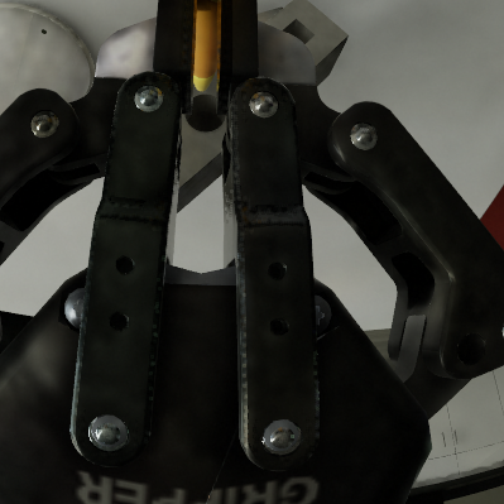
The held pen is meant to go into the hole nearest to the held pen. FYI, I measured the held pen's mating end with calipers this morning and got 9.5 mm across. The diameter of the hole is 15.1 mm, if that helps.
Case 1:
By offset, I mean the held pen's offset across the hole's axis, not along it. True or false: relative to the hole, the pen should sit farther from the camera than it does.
False
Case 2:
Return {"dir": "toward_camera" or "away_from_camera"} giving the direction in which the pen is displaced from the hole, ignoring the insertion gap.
{"dir": "away_from_camera"}
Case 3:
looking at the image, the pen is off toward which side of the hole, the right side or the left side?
the left side
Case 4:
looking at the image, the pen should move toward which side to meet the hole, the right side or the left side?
the right side
